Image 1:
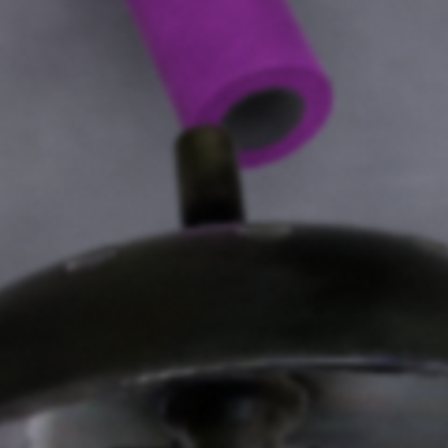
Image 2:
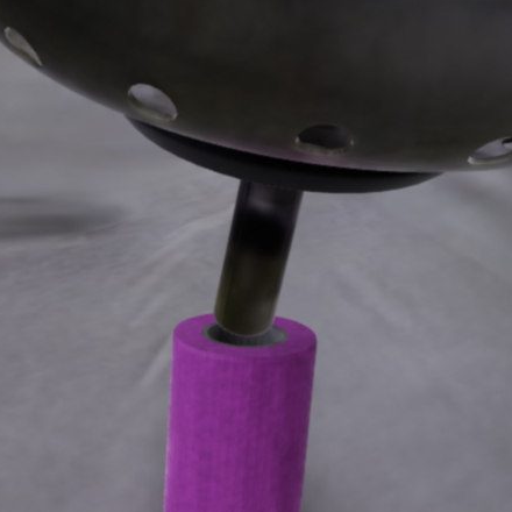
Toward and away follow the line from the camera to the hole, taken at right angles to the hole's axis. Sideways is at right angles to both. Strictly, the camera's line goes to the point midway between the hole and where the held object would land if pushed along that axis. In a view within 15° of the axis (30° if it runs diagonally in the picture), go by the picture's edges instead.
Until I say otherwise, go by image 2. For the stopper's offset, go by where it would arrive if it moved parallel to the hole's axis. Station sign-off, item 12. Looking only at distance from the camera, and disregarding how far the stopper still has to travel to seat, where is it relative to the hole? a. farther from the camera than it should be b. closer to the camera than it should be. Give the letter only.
b

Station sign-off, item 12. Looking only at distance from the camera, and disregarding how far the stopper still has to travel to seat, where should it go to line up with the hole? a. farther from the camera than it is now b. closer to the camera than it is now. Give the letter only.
a

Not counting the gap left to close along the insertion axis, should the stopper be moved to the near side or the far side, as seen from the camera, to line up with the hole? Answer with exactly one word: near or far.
far

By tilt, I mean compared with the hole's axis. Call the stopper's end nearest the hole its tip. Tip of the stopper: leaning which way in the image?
Left

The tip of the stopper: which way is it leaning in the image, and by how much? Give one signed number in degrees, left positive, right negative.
7.1°

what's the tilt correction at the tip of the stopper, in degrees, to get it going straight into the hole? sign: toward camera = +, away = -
+12.1°

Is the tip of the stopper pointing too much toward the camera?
No
